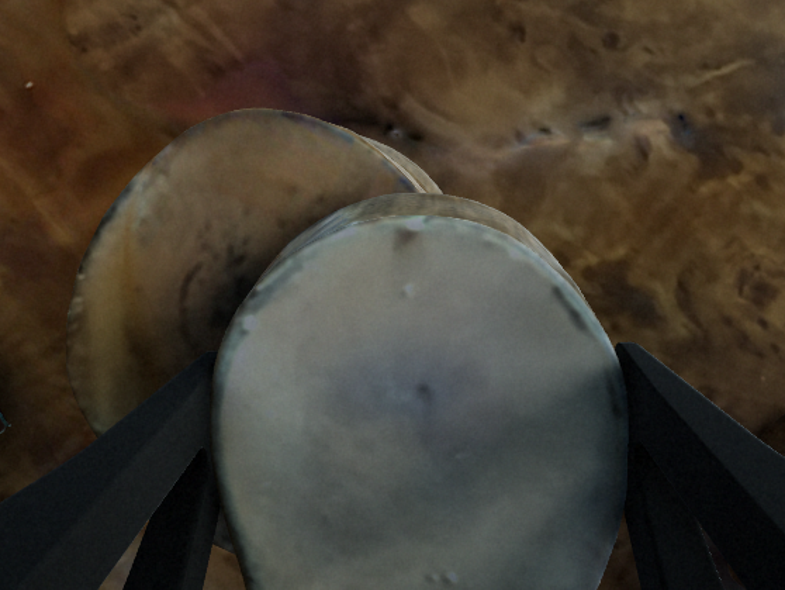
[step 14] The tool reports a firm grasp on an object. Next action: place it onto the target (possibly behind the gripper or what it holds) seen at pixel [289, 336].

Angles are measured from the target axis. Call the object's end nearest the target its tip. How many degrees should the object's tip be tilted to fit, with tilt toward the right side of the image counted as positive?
-5°
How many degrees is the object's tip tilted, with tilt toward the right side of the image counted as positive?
5°
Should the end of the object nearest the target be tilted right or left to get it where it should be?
left
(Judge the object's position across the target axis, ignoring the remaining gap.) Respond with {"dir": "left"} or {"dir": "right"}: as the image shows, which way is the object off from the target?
{"dir": "right"}
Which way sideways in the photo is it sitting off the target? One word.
right
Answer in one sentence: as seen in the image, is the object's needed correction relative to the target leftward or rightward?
Its needed correction is leftward.
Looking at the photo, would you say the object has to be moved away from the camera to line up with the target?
No
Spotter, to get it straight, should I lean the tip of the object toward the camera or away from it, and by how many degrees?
Away from the camera, 2°
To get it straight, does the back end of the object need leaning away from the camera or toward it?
Toward the camera
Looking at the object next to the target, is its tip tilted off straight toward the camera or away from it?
Its tip is tilted off toward the camera.
